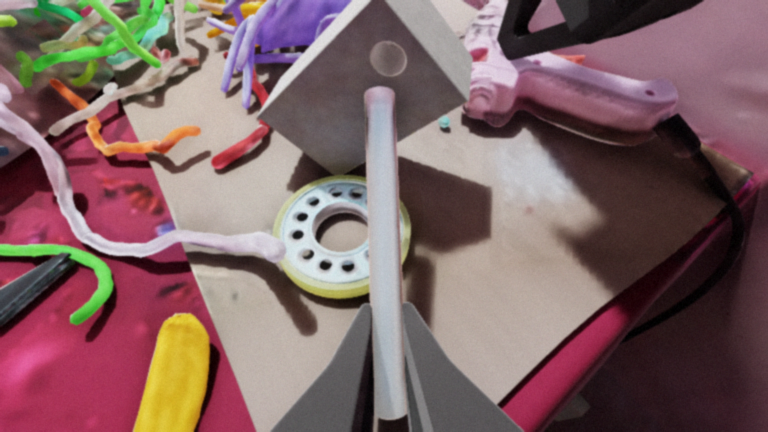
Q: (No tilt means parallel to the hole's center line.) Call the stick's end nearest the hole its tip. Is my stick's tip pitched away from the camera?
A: No.
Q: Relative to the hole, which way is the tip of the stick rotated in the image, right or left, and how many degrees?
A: Left, 19 degrees
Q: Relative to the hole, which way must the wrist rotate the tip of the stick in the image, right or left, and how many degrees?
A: Right, 19 degrees
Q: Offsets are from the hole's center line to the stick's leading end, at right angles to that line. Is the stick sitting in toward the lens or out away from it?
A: out
